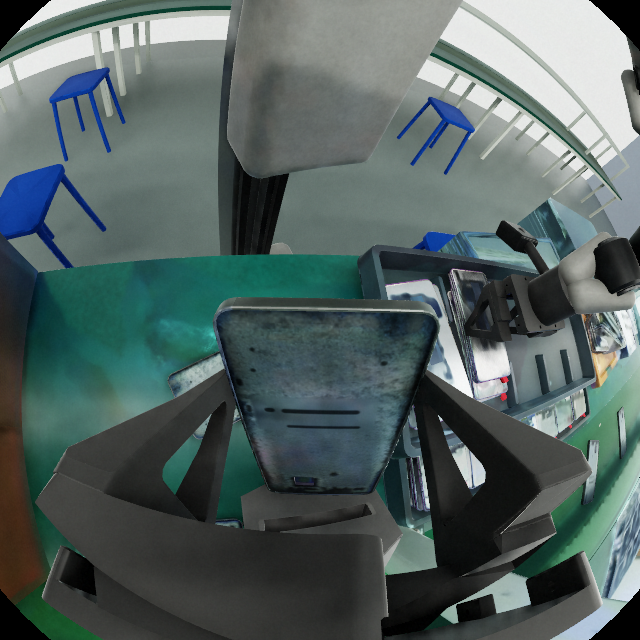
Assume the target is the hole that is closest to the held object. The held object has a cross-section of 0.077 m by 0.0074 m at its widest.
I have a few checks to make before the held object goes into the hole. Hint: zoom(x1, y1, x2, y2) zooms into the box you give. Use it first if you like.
zoom(150, 270, 520, 640)
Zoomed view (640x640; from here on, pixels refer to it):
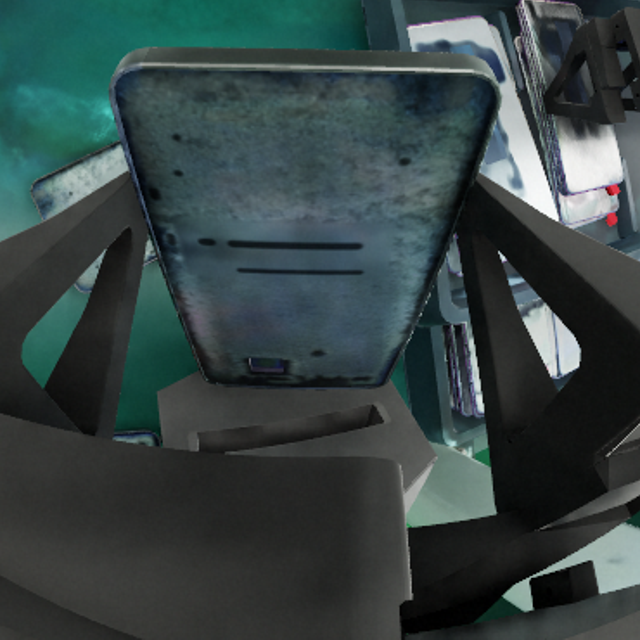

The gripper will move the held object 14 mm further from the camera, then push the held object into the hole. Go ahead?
Not yet. That move goes the wrong way. Tilt the held object's rear end 21 degrees further from the camera, pivoting on its leading end. Roll it 16 degrees anticlockwise, as seen from its rear end. Move the held object 14 mm nearer to the camera. Then guide it straight in.

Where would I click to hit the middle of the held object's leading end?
(295, 382)

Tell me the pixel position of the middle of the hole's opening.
(292, 431)

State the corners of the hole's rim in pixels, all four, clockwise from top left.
(195, 432), (374, 403), (384, 422), (199, 455)

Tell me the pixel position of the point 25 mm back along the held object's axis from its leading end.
(296, 361)

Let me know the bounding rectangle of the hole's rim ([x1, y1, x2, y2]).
[195, 403, 384, 455]

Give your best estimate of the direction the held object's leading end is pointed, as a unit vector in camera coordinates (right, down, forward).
[-0.01, 0.81, 0.59]

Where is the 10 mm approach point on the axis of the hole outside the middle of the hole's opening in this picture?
(294, 418)

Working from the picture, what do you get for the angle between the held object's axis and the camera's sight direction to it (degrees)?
20

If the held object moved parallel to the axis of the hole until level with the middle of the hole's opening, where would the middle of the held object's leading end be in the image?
(292, 407)

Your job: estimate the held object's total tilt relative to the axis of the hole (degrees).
21
